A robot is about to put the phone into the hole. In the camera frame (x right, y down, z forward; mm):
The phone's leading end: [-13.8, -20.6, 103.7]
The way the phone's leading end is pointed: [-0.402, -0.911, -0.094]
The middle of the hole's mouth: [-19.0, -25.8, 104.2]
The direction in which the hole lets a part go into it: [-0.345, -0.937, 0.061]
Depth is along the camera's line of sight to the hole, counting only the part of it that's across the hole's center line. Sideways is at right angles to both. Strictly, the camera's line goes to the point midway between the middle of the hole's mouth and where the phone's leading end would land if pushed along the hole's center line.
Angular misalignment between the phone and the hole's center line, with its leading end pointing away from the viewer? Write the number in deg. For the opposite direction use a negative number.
-9
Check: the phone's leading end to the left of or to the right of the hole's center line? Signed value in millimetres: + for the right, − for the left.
+3
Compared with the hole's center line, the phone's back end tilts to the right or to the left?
right
